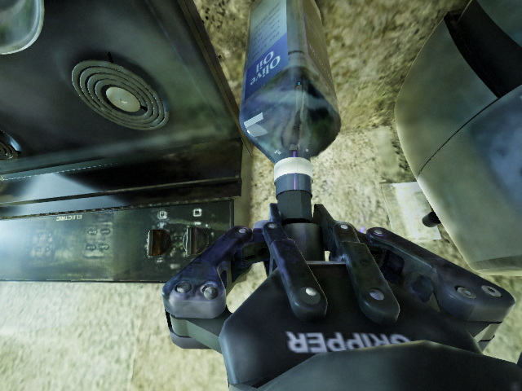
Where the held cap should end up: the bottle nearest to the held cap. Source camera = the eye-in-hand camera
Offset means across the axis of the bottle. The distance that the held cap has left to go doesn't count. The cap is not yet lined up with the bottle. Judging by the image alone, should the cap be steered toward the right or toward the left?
Toward the left
